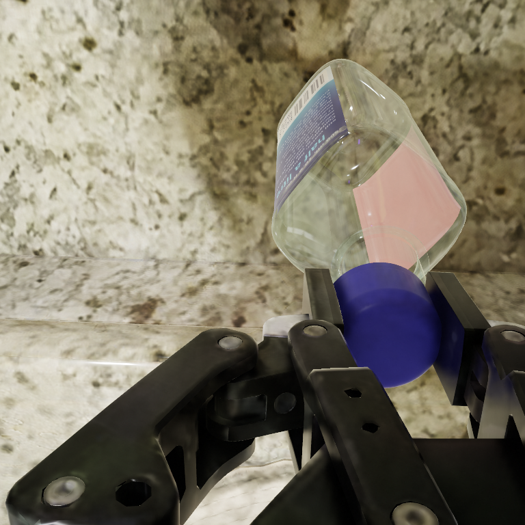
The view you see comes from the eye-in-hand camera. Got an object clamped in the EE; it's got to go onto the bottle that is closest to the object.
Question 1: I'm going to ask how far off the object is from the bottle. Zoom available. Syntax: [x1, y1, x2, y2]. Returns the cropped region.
[260, 210, 460, 410]
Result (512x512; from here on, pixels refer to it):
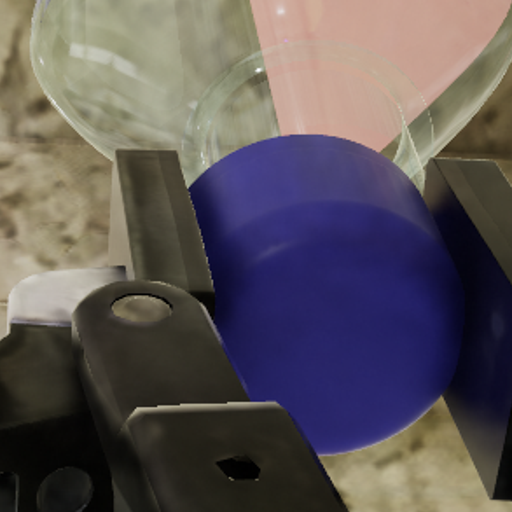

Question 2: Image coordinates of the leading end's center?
(296, 256)

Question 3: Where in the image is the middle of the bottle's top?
(322, 215)

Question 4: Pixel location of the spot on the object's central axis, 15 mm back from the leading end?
(318, 325)

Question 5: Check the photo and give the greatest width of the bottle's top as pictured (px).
219

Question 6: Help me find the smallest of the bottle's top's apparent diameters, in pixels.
176

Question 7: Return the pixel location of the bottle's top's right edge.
(431, 191)

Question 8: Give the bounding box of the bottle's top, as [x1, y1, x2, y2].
[214, 123, 432, 301]

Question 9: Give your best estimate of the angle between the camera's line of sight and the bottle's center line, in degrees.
35

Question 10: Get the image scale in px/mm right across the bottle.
8.6

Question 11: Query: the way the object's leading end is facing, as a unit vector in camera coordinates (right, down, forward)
[0.02, -0.41, 0.91]

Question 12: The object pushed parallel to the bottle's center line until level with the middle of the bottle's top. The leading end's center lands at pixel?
(288, 220)

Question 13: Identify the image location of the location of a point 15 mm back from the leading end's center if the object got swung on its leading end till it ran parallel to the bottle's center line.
(314, 338)

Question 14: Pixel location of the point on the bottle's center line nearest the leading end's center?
(332, 251)

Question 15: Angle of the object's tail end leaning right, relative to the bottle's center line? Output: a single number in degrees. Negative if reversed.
3

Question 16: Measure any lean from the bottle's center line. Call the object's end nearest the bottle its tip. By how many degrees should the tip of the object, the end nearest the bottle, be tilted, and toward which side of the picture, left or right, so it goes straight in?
3° to the right

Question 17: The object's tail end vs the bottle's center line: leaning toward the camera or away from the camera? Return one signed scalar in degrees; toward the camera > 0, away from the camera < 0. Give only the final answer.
6

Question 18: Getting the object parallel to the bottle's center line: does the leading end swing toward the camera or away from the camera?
Toward
